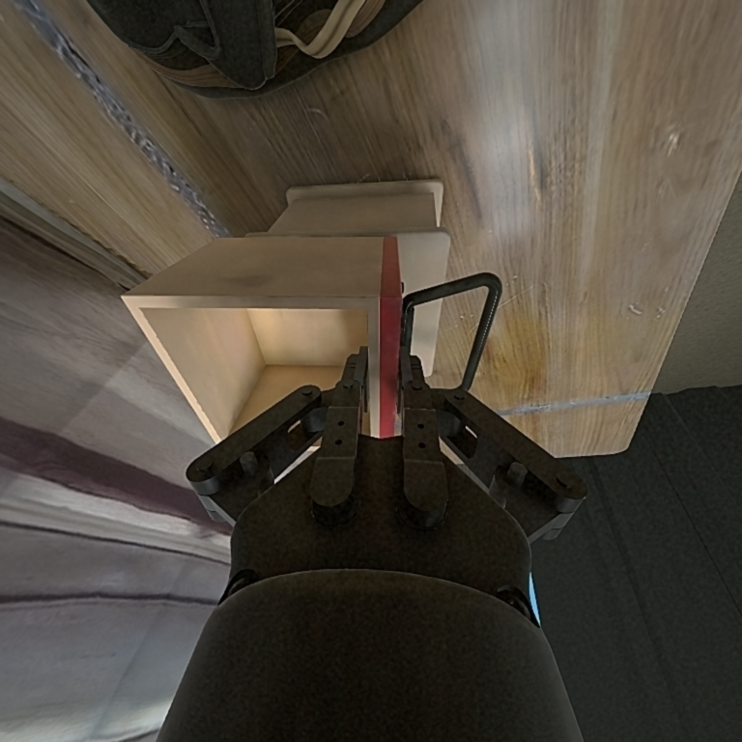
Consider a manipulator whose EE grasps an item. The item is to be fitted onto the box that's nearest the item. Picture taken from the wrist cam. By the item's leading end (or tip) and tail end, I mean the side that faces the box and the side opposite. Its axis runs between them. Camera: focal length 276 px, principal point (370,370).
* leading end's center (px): (318,313)
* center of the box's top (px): (353,321)
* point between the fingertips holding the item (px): (383,365)
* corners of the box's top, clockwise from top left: (237,237), (452,231), (431,377), (296,372)
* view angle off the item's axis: 32°
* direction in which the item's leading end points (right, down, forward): [0.05, -0.65, 0.76]
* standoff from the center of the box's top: 18.1 mm
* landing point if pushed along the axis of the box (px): (323,300)
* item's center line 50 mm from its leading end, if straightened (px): (300,359)

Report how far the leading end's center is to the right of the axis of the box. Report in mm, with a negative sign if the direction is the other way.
-29.5

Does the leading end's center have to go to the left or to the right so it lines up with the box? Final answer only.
right

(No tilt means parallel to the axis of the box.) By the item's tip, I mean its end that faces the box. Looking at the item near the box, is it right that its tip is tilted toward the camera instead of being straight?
No

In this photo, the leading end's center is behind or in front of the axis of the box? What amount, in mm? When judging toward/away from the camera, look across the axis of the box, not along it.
in front, 11.2 mm

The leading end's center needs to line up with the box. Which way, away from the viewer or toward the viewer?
away

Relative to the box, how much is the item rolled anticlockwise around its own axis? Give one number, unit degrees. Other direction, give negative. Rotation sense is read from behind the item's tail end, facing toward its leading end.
-3
